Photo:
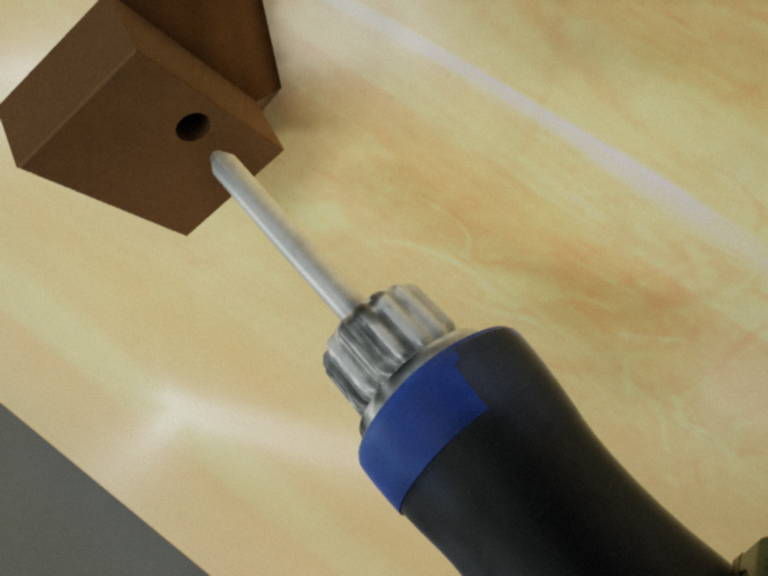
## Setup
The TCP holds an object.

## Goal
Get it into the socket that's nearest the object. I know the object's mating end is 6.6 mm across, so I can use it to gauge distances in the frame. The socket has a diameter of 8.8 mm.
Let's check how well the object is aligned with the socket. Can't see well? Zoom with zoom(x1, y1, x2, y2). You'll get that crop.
zoom(90, 30, 350, 290)
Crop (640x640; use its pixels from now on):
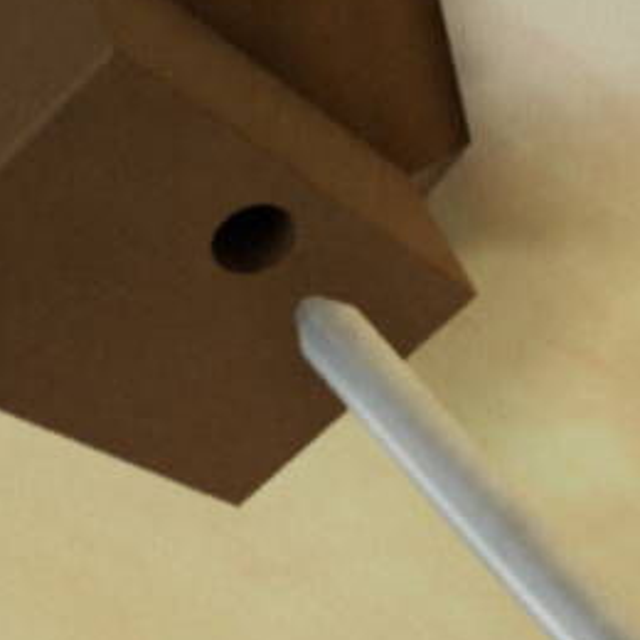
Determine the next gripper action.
Tilt the object's tail end 9° left and 2° away from the camera, pivoting on its leading end. Move the object 1.7 mm left and 4.2 mm away from the camera. Then push it straight in.
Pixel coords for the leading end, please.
(310, 308)
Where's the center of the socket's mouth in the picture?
(254, 239)
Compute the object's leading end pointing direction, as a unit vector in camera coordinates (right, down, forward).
[-0.60, -0.67, 0.44]
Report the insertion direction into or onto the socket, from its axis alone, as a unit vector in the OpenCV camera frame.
[-0.46, -0.77, 0.44]
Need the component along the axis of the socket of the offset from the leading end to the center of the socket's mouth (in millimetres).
14.6 mm
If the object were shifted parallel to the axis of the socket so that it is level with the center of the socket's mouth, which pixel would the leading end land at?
(256, 203)
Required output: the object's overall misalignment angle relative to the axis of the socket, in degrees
10°
